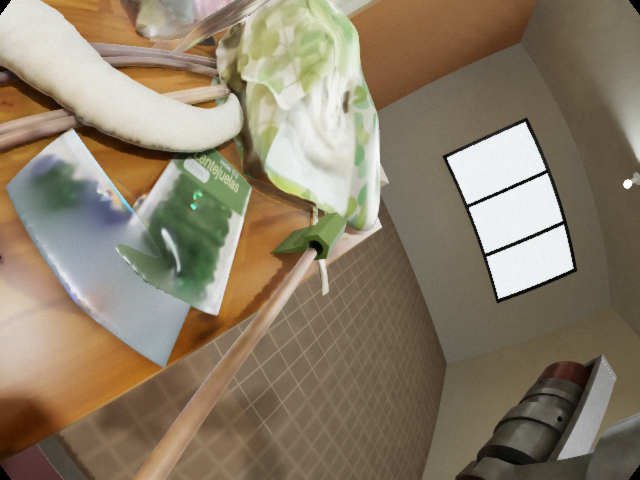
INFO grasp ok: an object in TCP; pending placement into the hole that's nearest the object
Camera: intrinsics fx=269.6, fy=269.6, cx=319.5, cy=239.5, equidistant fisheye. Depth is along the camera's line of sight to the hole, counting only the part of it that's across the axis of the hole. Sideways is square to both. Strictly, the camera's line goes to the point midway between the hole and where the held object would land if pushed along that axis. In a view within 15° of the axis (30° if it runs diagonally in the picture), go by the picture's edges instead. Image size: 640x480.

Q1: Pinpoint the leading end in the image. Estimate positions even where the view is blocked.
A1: (311, 252)

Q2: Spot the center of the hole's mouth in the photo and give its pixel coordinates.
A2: (315, 248)

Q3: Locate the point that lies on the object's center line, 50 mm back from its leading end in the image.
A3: (288, 285)

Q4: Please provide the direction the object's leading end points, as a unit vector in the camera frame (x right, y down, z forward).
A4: [0.27, -0.39, 0.88]

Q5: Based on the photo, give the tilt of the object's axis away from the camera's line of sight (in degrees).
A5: 32 deg

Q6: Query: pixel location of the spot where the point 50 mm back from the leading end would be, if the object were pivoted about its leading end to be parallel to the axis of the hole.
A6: (283, 287)

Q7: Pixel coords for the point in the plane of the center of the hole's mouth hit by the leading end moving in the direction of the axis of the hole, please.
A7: (313, 249)

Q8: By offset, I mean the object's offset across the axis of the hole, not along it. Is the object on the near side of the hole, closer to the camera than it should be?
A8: No

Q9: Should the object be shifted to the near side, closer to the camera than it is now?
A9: Yes

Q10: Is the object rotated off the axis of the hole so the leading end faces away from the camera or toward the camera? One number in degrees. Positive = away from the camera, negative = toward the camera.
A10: 5

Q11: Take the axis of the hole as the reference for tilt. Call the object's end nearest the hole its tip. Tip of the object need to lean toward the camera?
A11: Yes

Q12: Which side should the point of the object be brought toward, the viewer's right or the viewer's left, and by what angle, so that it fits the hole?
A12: The viewer's right, 2°

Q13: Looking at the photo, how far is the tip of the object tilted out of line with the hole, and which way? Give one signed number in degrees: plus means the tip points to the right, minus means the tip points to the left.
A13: -2°

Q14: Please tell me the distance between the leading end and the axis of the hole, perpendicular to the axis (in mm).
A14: 2.3 mm
